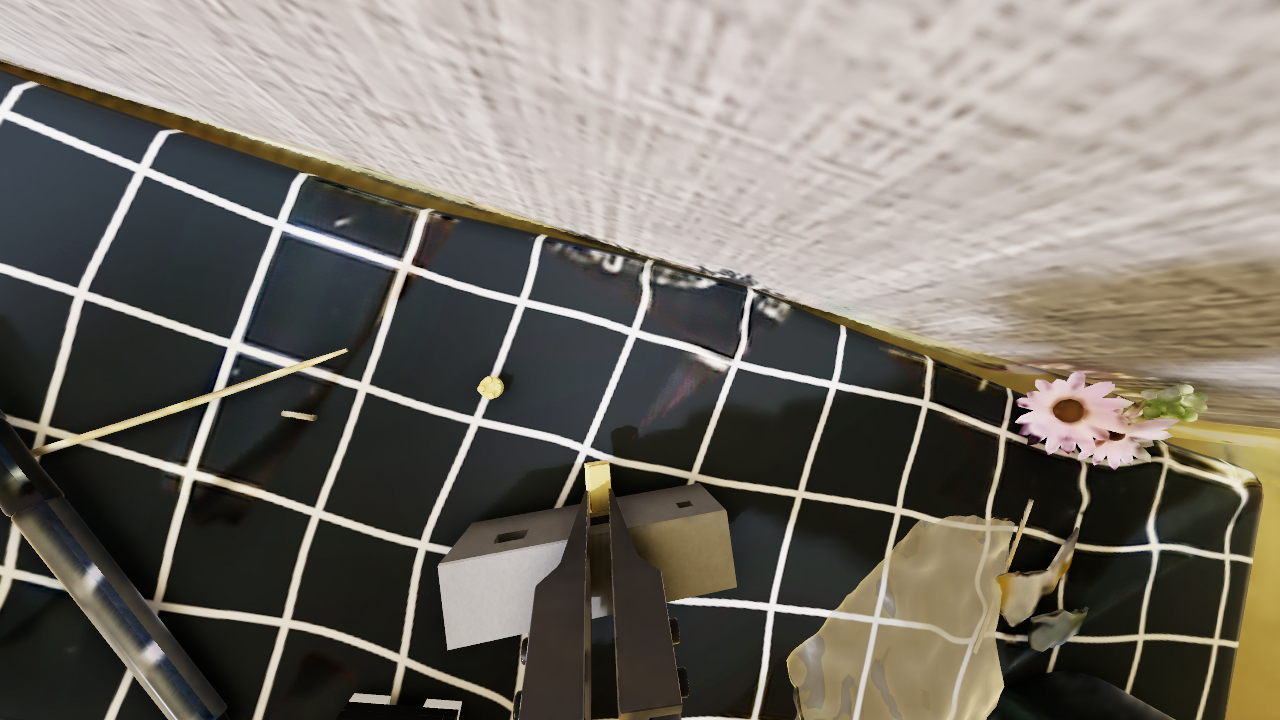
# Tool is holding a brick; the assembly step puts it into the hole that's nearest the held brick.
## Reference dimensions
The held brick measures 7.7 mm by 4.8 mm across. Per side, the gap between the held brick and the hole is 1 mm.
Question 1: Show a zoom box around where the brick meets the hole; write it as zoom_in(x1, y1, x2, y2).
zoom_in(540, 440, 650, 550)
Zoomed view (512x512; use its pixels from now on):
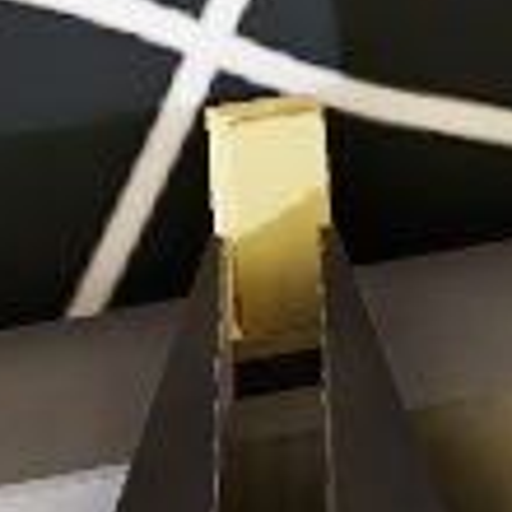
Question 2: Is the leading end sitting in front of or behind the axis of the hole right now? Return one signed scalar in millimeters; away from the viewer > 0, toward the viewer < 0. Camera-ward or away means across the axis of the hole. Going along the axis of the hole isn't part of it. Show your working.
Leading end at [280, 325], hole at [281, 372]
Gap along the axis ≈ 1.7 mm
Pushed straight in, it lands at [284, 349]
Its miss has a component of 21.7 px away from the viewer
Scale that way ≈ 5.39 px/mm
Offset = 21.7 / 5.39 = 4.0 mm
=> 4.0
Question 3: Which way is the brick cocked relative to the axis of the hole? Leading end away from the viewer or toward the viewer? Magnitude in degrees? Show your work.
If it were straight, the brick would be seen about 70° from end-on
It's seen about 72° from end-on
Its back end leans 72 - 70 = 2° away from the viewer, so its leading end points toward the viewer
=> toward, 2 deg
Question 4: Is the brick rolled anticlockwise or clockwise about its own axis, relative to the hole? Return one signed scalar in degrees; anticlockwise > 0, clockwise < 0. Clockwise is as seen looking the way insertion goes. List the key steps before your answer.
Across its leading end, its midline runs from [227, 336] to [332, 315]
Matched to the hole, that would run from [226, 331] to [335, 319]
So it's rolled about 14° anticlockwise
=> 14
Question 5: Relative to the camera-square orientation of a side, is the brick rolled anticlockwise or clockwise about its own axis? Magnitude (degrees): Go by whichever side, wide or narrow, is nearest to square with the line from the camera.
anticlockwise, 14 deg
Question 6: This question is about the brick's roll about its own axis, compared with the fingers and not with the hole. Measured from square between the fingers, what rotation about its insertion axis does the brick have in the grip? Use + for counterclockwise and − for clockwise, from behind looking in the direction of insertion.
16°
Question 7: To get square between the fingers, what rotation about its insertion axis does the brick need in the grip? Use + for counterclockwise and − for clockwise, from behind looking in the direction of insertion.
-16°
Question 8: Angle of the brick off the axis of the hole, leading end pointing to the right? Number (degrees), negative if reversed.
-4
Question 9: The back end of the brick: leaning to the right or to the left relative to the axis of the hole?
right
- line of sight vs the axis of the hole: 69 deg
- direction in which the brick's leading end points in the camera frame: [0.07, 1.00, -0.05]
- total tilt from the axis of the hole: 4 deg
